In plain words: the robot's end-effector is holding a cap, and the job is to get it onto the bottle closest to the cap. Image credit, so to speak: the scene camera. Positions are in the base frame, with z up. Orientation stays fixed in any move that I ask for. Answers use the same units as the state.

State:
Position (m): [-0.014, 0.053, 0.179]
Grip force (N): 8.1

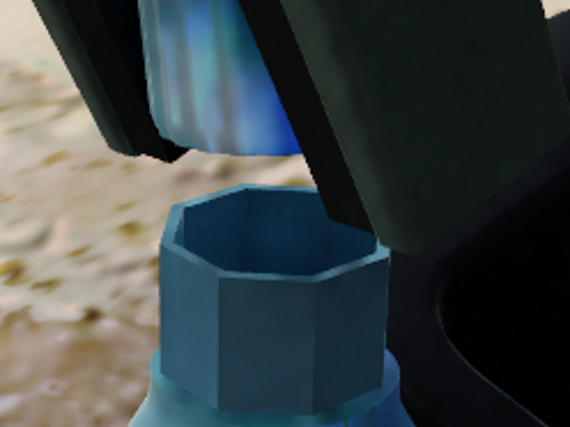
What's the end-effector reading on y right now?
0.053

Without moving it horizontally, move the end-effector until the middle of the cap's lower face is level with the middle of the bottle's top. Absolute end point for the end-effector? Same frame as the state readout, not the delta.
[-0.014, 0.053, 0.161]
